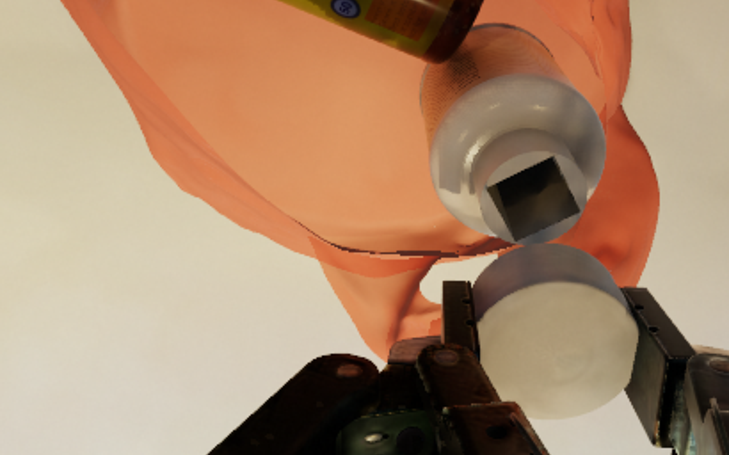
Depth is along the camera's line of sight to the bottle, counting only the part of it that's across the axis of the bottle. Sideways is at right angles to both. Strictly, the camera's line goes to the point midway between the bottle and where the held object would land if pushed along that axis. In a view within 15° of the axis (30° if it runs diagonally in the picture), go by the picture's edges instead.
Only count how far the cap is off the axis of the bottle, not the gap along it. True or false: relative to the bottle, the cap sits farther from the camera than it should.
True

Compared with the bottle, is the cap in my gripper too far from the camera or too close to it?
It's too far from the camera.

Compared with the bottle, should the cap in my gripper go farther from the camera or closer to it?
It should go closer to the camera.

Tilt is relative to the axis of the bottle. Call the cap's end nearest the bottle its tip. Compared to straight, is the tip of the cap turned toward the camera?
No

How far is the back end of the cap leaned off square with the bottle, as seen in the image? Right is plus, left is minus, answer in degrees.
-3°

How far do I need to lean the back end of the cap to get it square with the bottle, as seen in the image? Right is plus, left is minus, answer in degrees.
3°

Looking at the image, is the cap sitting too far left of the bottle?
Yes

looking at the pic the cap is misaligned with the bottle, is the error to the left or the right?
to the left

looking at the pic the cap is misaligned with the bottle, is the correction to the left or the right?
to the right
